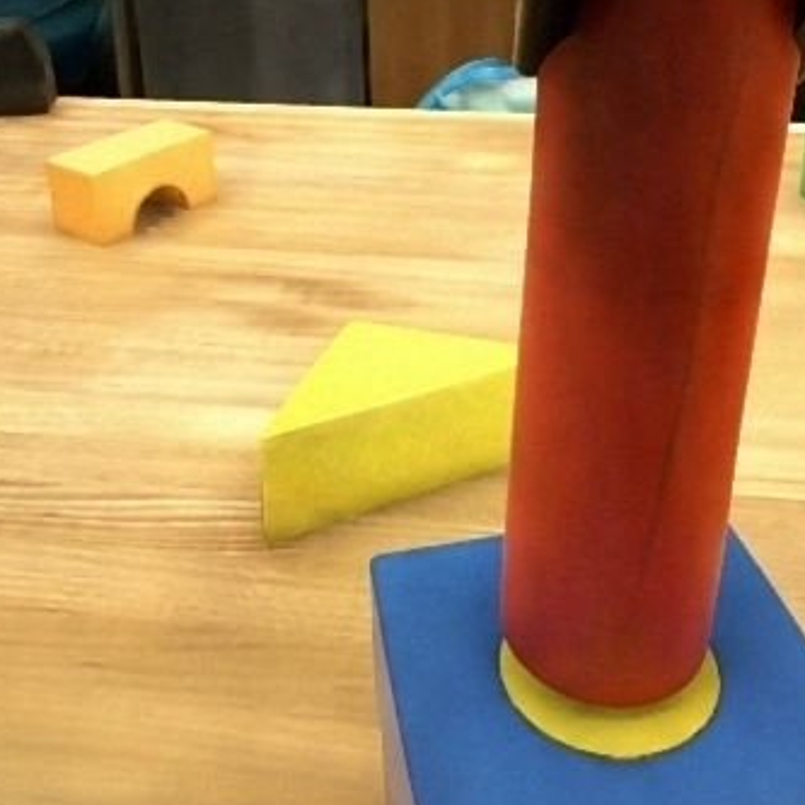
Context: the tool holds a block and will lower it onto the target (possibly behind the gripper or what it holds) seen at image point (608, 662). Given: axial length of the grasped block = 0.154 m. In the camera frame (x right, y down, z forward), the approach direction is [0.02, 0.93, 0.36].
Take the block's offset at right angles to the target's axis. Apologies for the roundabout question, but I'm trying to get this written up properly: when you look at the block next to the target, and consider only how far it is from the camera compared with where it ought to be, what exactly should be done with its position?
Move it closer to the camera
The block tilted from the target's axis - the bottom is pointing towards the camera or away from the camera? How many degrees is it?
away, 1 degree
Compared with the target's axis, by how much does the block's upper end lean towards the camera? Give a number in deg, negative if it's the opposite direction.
1
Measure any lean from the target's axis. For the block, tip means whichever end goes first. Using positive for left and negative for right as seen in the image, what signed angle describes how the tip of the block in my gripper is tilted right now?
3°
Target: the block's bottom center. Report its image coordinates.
[602, 624]
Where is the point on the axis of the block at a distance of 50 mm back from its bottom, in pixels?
[629, 392]
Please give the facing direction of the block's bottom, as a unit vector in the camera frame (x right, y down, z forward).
[-0.04, 0.92, 0.39]
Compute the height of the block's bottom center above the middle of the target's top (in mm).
2.7 mm
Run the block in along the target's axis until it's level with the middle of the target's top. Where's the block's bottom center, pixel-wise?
[601, 636]
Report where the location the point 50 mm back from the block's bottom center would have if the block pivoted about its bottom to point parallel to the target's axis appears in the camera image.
[612, 386]
